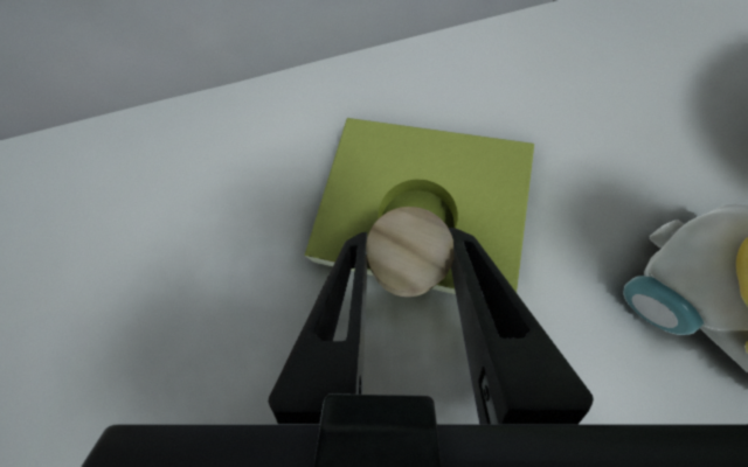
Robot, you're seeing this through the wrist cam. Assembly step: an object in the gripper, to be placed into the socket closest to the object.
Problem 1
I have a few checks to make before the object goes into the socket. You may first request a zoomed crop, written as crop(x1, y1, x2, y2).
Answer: crop(290, 110, 580, 400)
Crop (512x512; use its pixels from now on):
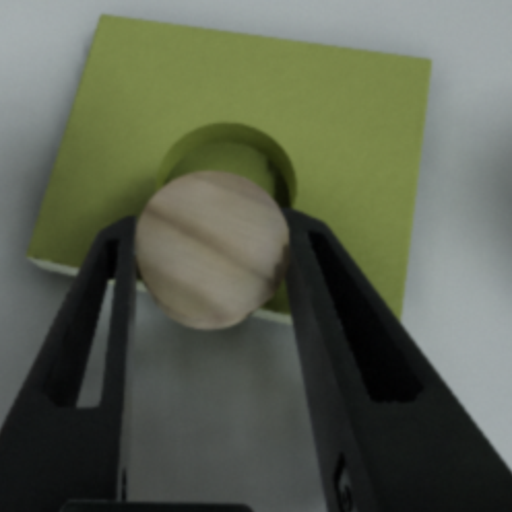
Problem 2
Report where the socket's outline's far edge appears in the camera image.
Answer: [225, 122]
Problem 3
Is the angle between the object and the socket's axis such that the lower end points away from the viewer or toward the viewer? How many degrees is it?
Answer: 2 degrees away
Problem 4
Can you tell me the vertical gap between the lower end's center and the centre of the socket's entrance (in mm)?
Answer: 6.7
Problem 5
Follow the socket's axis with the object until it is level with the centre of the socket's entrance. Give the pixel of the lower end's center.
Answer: [207, 268]
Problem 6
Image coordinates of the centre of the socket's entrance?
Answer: [225, 185]
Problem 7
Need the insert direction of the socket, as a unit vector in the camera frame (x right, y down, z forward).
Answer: [0.11, 0.29, 0.95]
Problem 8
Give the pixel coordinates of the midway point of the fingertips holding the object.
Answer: [209, 227]
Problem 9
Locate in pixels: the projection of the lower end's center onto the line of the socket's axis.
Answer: [225, 176]
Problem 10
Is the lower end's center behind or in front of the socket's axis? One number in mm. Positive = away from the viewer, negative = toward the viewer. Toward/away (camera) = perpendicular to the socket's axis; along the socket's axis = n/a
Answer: -22.1
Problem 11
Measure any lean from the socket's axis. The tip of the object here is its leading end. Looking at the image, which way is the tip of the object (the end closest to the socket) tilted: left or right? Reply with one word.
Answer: left
